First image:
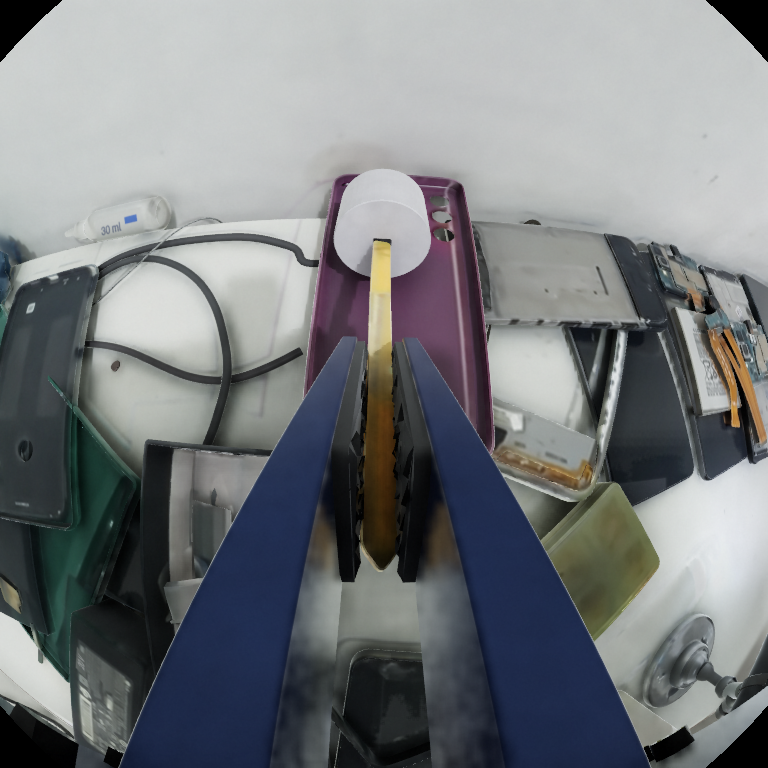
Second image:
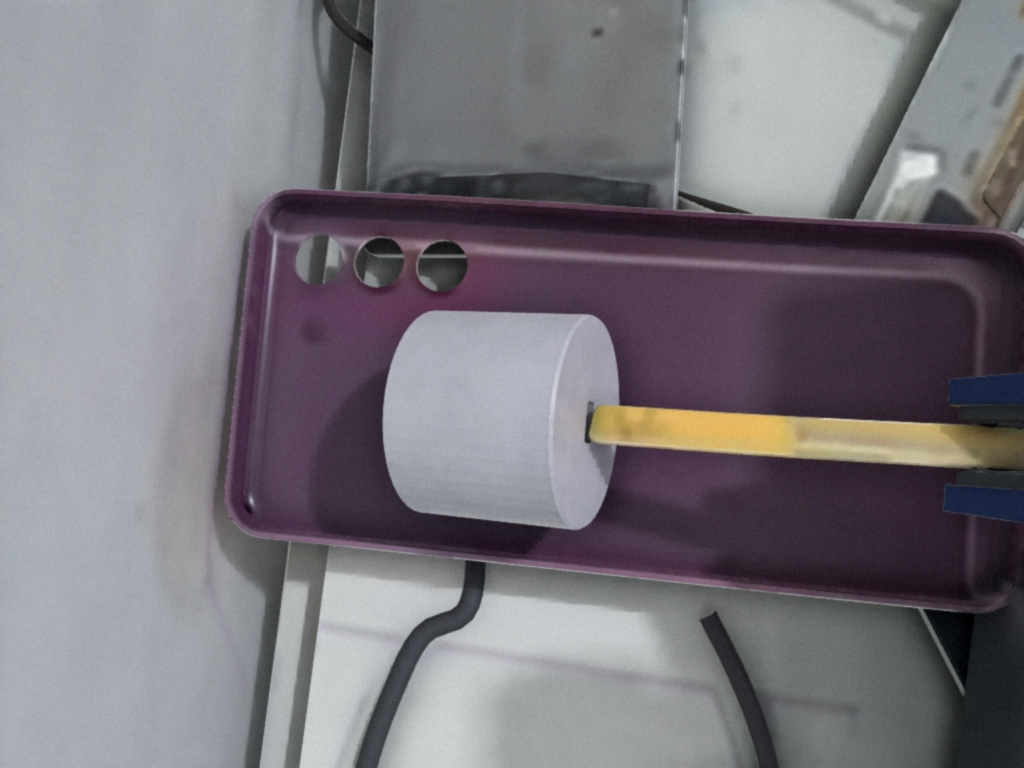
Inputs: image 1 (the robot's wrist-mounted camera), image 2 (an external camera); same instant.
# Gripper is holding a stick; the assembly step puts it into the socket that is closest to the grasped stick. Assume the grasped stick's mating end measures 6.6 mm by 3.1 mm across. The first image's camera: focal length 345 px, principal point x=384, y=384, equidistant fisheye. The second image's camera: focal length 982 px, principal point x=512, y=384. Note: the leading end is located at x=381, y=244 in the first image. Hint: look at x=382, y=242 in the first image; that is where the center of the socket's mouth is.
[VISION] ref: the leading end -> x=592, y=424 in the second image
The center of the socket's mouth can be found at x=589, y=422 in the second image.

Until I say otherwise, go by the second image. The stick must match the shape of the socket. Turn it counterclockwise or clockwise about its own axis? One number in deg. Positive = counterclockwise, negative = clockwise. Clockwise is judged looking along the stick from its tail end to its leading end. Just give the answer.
5.7
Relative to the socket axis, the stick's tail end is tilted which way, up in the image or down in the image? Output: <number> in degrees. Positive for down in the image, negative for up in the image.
-0.5
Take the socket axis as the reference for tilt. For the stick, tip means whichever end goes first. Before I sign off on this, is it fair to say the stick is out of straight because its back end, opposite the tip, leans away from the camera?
No
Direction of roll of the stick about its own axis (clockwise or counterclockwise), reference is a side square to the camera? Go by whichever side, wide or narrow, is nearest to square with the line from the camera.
Clockwise
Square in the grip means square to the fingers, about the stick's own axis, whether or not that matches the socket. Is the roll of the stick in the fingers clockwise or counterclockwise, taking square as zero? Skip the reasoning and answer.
Clockwise
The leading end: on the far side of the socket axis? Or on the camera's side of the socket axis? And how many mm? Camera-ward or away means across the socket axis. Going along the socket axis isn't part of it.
0.5 mm to the far side
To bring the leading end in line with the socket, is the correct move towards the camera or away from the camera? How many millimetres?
0.5 mm towards
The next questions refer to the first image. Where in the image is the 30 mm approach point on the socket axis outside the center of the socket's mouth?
x=381, y=294
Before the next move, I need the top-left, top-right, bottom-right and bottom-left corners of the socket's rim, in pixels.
x=372, y=238, x=392, y=239, x=391, y=246, x=372, y=245
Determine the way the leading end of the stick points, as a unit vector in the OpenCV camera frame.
[0.00, -0.78, 0.63]
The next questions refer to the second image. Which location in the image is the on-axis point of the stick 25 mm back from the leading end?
x=733, y=432
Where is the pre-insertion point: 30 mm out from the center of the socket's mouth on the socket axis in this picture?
x=765, y=434
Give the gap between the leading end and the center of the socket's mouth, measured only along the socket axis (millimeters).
0.4
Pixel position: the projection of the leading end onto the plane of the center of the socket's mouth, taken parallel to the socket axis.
x=589, y=424
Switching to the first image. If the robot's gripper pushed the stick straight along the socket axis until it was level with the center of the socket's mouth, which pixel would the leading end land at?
x=381, y=243
